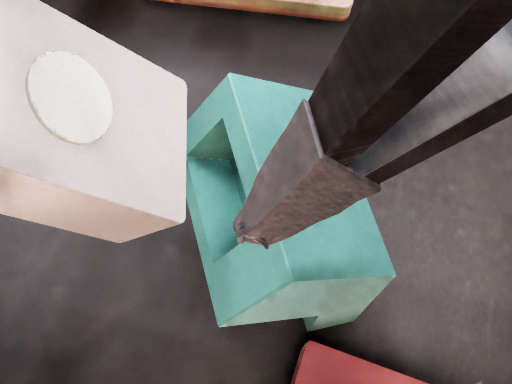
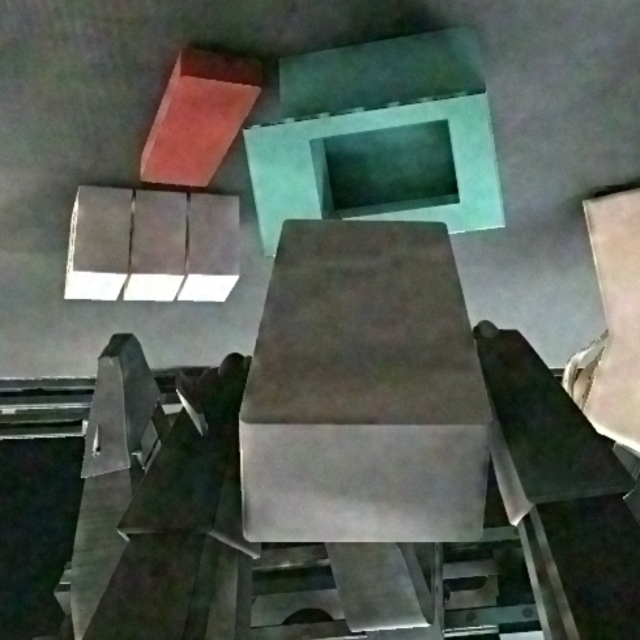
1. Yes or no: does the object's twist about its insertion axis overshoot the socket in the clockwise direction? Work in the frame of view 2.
Yes
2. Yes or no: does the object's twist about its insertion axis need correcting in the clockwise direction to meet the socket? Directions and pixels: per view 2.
No
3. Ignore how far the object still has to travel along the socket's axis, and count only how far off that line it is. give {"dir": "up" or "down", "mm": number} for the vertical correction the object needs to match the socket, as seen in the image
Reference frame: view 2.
{"dir": "up", "mm": 17}
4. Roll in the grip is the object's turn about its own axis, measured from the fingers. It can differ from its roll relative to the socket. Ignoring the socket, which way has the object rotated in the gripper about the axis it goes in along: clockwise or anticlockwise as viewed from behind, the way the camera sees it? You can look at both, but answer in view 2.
clockwise
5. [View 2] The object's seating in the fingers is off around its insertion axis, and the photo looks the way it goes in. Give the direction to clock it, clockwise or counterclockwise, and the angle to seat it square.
counterclockwise, 10°
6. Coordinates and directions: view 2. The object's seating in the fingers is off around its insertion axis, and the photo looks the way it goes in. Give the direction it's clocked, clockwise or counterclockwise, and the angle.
clockwise, 10°
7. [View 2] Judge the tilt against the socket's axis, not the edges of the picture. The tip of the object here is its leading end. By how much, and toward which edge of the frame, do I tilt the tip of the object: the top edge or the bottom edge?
13° toward the bottom edge
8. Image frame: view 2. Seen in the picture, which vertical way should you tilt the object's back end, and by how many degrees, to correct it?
Up, 13°
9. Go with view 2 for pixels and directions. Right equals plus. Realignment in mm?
1 mm
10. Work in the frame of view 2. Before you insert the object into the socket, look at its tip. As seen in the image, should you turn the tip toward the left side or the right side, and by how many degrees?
The right side, 8 degrees
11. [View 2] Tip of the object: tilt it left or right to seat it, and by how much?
Right by 8°
